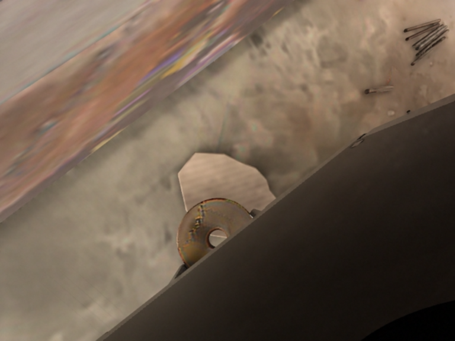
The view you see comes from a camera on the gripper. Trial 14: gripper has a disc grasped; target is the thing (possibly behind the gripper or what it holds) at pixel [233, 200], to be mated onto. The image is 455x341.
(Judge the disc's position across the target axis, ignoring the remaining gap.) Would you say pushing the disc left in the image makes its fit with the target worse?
Yes
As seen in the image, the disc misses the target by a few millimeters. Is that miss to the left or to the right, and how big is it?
To the left, 24.0 mm
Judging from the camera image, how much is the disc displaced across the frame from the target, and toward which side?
24.0 mm toward the left
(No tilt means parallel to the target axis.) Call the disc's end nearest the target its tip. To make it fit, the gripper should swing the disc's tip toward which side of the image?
Left
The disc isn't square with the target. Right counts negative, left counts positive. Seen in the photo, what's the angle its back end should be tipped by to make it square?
-7°
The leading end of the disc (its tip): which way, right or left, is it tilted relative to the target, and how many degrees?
Right, 7°
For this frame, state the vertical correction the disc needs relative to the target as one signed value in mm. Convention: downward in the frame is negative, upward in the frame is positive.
+26.2 mm
